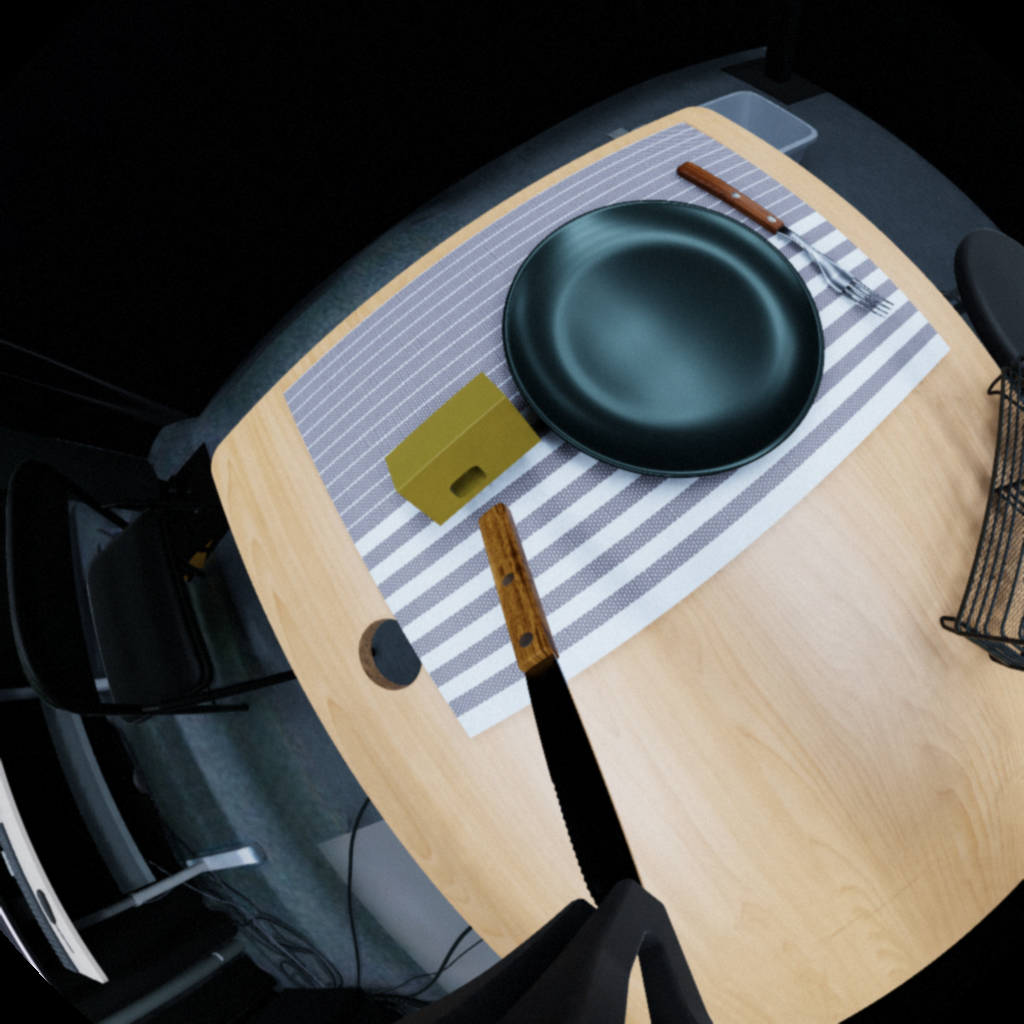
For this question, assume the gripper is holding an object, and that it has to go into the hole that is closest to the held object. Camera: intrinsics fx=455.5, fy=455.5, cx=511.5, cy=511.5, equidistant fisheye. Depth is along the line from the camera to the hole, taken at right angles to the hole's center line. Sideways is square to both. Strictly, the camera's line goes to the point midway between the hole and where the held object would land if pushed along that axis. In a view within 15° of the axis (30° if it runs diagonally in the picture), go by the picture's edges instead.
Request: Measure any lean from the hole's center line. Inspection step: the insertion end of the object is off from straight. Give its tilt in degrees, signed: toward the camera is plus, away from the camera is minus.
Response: -11.8°
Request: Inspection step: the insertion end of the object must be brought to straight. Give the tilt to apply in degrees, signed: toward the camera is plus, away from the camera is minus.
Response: 11.8°
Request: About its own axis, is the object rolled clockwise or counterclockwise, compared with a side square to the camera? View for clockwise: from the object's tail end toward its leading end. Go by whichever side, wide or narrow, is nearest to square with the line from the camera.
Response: Counterclockwise
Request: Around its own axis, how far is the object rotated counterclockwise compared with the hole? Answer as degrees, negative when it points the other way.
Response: +2.2
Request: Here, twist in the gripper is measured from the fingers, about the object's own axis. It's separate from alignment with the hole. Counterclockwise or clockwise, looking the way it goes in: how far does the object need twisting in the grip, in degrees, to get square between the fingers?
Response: counterclockwise, 6.6 degrees
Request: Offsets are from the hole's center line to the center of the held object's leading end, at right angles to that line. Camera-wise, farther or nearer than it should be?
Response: Farther
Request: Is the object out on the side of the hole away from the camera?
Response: Yes
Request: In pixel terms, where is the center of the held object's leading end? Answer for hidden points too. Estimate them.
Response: [493, 513]
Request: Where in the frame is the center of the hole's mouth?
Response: [468, 482]
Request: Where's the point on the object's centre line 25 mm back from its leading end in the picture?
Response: [502, 541]
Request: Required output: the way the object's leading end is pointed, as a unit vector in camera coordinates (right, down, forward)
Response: [-0.19, -0.51, 0.84]
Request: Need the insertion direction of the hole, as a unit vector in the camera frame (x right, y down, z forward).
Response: [-0.38, -0.59, 0.71]
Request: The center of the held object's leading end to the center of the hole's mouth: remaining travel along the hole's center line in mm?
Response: 22 mm
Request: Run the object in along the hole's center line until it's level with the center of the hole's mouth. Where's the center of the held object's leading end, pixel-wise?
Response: [479, 490]
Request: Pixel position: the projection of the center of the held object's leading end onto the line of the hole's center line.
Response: [482, 505]
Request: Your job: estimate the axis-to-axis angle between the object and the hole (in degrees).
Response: 13.9
